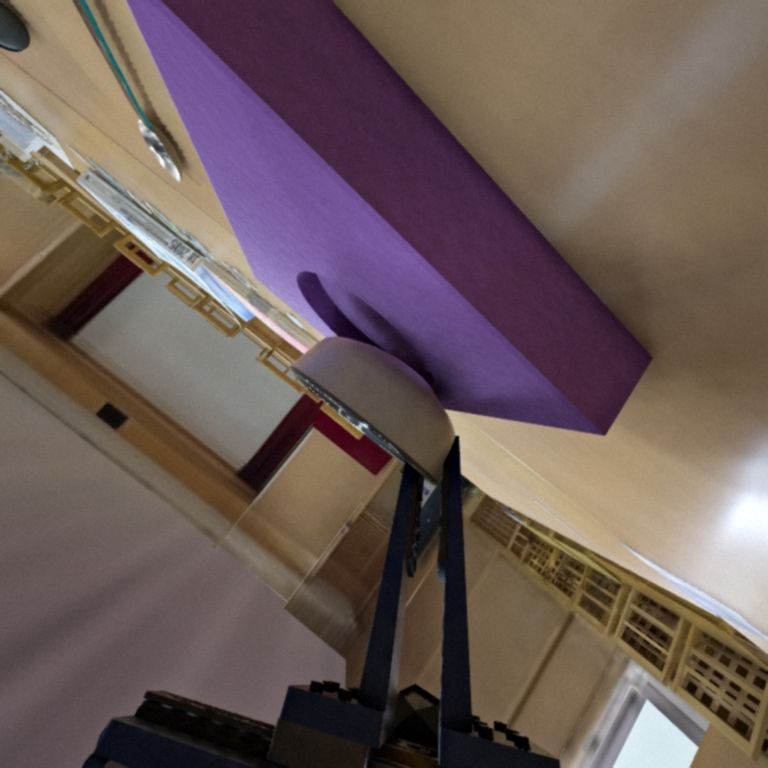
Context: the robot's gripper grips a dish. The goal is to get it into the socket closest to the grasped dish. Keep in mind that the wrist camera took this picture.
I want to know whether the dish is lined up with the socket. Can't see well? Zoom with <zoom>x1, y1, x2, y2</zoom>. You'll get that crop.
<zoom>160, 140, 590, 570</zoom>
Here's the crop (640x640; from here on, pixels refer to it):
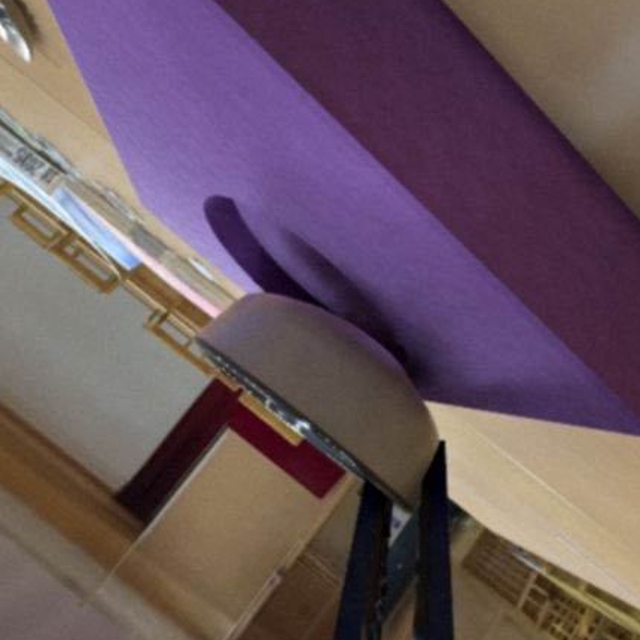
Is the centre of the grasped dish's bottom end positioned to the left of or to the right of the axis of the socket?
Right
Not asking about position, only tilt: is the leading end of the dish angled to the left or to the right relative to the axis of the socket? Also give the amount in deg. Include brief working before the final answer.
Leading end at (357, 349)
30 mm back along its center line: (303, 417)
If it were straight, that would be at (304, 417)
The difference has a component of 0.5 px to the left
At about 2.95 px/mm, that's 0.5 / 2.95 = 0.2 mm
Its back end leans asin(0.2 / 30) = 0° that way
Answer: 0 degrees
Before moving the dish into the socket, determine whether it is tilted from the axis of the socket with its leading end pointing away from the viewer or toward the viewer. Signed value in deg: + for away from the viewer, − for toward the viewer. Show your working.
If it were straight, the dish would be seen about 77° from end-on
It's seen about 76° from end-on
Its back end leans 77 - 76 = 1° toward the viewer, so its leading end points away from the viewer
Answer: 1
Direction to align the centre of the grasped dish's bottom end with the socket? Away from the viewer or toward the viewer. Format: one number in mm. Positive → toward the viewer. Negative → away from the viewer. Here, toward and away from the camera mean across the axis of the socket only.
5.6
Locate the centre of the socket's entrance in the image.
(304, 295)
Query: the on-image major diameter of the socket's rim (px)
263
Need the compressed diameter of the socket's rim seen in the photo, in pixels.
66
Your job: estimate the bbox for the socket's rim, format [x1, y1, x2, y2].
[203, 195, 408, 373]
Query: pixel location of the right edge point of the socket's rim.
(403, 375)
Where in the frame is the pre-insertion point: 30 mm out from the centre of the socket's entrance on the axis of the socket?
(246, 364)
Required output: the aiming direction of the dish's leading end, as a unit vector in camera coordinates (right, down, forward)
[0.61, -0.77, 0.19]
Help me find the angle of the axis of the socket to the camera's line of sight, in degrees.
76
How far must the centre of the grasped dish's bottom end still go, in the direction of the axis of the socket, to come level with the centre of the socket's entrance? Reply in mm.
1.6 mm
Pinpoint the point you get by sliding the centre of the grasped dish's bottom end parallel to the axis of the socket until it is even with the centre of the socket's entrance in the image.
(360, 345)
